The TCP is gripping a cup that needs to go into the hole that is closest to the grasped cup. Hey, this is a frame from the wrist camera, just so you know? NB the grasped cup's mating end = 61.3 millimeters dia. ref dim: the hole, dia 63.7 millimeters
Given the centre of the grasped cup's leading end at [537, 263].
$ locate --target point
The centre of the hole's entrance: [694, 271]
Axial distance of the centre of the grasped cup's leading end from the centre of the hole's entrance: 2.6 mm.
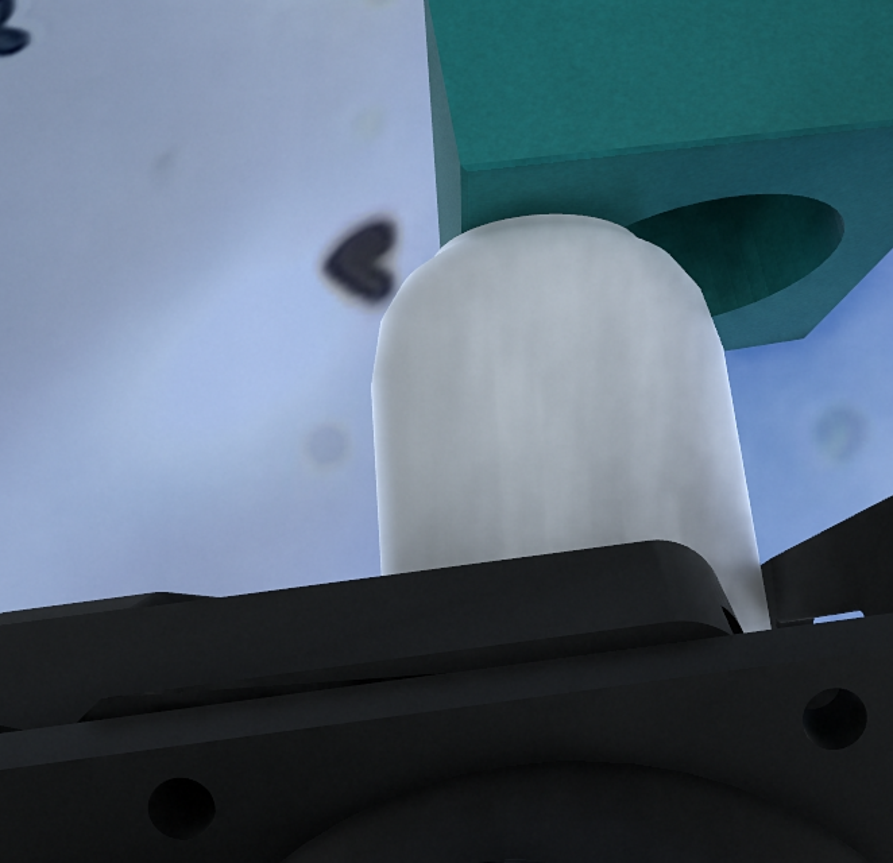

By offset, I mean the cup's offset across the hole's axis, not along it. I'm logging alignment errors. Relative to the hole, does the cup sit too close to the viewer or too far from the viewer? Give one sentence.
It sits too close to the viewer.

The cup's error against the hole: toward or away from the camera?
Toward

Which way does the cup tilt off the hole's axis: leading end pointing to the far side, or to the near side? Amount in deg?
Far side, 1°
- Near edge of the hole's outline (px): [692, 203]
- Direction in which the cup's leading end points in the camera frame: [-0.13, -0.97, 0.23]
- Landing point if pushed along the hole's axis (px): [535, 250]
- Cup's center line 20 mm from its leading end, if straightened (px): [559, 366]
